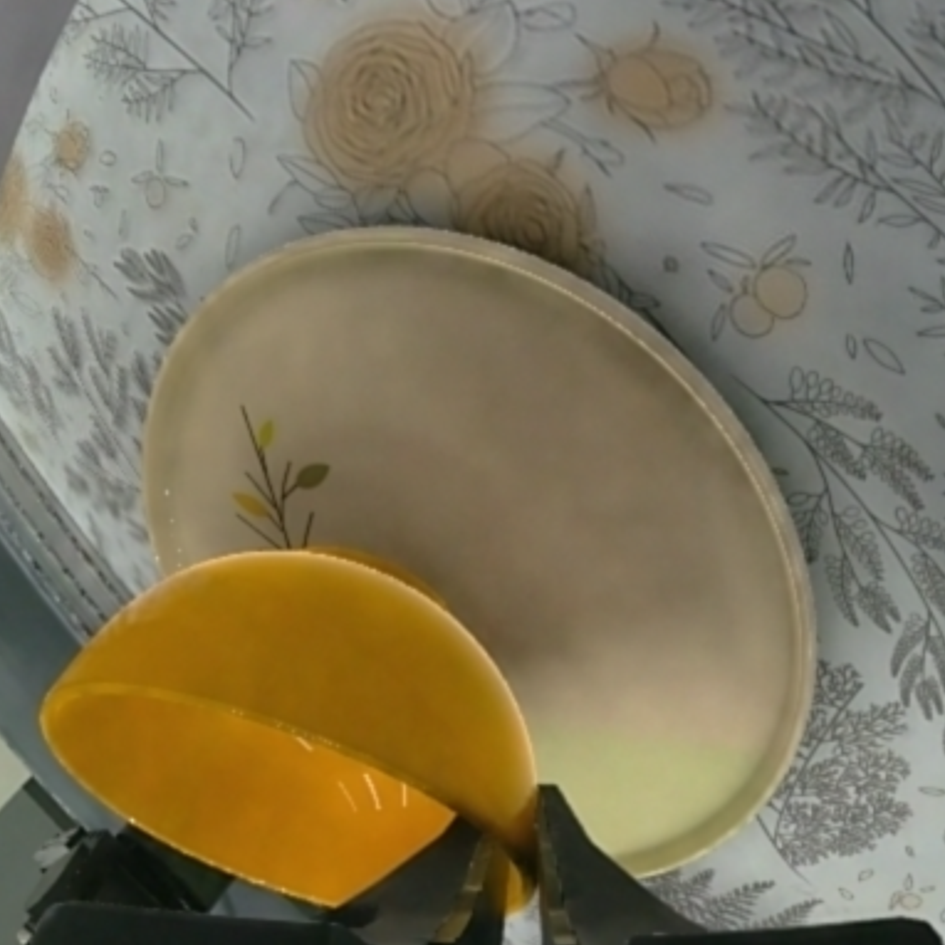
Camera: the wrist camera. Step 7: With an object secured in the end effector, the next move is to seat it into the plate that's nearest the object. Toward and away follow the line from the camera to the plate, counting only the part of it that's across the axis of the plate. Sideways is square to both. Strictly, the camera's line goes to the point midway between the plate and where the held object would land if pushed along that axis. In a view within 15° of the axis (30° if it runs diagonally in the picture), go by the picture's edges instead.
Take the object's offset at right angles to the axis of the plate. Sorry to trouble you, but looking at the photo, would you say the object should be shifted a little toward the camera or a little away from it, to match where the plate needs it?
away

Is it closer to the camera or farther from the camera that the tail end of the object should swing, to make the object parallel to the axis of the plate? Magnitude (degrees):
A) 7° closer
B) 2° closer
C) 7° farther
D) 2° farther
B

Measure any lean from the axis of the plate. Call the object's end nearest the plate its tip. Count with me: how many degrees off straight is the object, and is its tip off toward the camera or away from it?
2 degrees, toward the camera.

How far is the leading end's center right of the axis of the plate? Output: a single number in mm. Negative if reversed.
-11.7

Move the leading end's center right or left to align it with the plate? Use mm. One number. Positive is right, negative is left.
11.7

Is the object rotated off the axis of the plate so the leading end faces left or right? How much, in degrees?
19° left

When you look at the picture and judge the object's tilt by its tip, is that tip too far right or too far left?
The tip is too far left.
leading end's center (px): [357, 622]
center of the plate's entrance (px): [406, 636]
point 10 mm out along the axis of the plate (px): [386, 658]
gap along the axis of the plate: 13.2 mm
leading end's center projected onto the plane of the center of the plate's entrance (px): [386, 594]
